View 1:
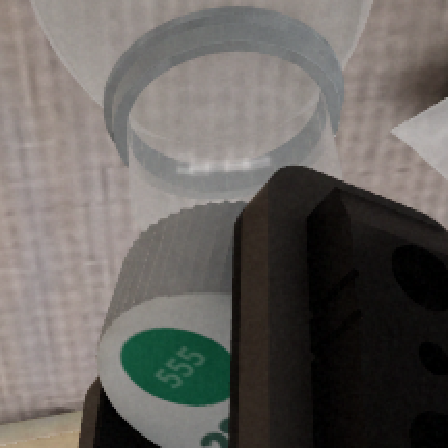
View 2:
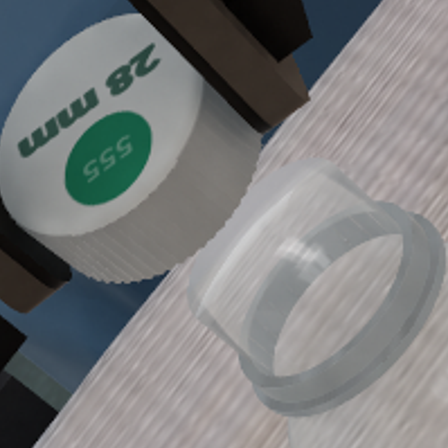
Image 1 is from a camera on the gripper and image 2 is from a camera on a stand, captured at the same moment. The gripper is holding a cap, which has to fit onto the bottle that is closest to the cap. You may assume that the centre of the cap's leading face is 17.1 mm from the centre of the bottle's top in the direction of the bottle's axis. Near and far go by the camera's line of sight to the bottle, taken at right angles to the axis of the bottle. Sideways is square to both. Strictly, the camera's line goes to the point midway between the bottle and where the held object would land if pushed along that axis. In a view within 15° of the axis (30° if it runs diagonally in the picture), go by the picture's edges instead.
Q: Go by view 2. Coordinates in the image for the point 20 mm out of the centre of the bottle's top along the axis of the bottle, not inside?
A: (154, 140)
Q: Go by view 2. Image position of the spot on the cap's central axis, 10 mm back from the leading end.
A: (108, 130)
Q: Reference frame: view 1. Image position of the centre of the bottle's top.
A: (236, 194)
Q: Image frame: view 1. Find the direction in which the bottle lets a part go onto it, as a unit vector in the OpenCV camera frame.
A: [-0.07, -0.68, 0.73]
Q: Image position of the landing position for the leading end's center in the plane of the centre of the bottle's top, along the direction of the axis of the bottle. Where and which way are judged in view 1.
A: (238, 181)
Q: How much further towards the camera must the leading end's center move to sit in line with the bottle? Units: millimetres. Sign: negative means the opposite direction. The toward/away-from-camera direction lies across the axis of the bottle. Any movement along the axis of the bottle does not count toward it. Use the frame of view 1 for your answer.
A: -2.4
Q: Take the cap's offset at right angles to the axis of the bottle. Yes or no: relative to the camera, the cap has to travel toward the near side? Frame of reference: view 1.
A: No
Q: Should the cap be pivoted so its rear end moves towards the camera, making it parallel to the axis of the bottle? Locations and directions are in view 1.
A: no
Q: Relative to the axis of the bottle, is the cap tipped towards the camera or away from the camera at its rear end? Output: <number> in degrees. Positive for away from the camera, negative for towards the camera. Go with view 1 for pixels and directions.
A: -7
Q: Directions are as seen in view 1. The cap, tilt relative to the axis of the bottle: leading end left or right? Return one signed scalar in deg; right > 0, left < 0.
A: +16
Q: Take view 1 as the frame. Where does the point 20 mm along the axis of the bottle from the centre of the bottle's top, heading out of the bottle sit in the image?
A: (261, 335)
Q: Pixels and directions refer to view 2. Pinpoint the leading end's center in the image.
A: (157, 171)
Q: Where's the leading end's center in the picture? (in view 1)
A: (259, 299)
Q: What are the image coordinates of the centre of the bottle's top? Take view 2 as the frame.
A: (263, 239)
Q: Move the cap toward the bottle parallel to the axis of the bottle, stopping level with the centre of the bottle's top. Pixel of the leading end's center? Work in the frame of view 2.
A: (251, 254)
